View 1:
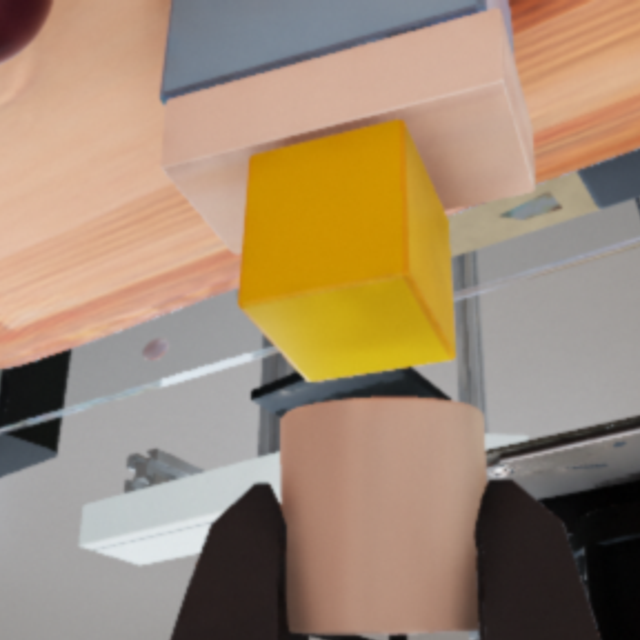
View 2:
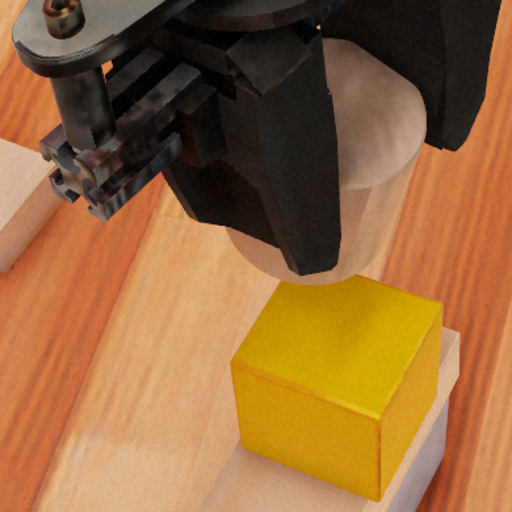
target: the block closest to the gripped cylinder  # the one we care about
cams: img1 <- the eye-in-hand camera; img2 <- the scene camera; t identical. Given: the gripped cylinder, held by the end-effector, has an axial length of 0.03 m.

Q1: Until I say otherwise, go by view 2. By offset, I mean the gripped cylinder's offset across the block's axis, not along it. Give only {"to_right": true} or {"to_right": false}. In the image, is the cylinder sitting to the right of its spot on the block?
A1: {"to_right": false}
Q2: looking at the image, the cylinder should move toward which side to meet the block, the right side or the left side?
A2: the right side
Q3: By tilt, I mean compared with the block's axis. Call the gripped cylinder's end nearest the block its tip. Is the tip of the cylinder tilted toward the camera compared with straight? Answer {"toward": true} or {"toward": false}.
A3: {"toward": false}
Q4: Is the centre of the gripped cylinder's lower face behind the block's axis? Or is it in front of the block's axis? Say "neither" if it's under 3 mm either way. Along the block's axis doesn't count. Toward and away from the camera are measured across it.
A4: Behind
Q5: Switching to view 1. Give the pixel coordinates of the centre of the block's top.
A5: (352, 335)
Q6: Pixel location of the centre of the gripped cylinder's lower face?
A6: (381, 416)
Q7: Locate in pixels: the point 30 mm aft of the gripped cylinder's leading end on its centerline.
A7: (386, 628)
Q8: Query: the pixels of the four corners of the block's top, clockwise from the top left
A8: (234, 307), (409, 273), (457, 361), (306, 385)
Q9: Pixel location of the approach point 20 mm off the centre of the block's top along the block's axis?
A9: (351, 448)
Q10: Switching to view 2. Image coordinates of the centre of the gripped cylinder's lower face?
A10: (305, 213)
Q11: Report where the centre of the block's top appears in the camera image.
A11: (336, 331)
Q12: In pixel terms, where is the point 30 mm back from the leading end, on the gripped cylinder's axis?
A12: (334, 111)
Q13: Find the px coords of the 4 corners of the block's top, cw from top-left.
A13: (296, 250), (446, 301), (380, 420), (227, 362)
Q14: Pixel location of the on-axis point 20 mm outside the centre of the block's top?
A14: (335, 260)
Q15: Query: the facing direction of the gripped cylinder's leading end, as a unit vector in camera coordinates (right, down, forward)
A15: [-0.03, 0.47, 0.88]
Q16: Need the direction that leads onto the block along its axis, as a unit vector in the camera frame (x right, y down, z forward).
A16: [0.14, 0.60, 0.79]
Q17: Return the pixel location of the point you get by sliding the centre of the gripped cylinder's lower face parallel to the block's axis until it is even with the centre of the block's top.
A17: (308, 283)
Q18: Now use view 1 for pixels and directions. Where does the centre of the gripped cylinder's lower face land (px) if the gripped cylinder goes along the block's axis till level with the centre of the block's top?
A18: (380, 299)
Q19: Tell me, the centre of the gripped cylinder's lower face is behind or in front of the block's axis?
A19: In front
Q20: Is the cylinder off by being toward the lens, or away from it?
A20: Toward the lens, 11 mm.
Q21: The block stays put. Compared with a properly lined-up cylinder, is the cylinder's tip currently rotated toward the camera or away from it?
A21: The tip is rotated 13° toward the camera.
